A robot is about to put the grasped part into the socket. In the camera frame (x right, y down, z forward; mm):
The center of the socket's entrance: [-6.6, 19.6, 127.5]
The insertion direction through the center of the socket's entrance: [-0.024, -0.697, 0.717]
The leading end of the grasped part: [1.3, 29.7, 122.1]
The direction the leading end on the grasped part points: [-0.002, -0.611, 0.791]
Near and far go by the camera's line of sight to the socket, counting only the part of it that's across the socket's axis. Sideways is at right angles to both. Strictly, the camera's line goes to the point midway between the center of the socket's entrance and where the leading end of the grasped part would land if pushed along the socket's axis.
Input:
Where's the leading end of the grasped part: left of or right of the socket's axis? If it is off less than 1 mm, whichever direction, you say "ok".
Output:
right
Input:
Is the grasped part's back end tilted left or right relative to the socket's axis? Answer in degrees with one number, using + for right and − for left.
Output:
-1
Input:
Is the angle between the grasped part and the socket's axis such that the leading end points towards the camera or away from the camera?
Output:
away
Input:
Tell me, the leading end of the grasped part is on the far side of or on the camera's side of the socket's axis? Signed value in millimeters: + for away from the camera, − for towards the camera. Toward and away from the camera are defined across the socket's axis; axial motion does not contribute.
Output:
3.4
